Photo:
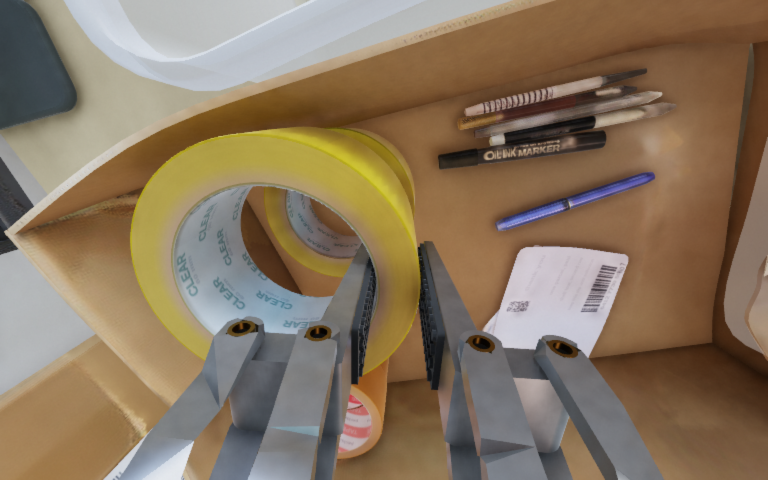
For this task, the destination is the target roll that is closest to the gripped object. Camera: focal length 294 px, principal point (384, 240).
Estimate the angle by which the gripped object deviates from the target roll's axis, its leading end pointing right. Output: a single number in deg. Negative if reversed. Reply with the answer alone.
-3
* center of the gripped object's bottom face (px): (314, 232)
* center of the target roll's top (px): (337, 209)
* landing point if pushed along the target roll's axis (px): (338, 207)
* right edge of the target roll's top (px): (415, 211)
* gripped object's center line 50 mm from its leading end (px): (285, 273)
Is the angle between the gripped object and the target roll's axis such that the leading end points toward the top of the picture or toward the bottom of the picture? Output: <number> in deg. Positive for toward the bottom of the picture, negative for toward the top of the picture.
-3
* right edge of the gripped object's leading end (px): (413, 233)
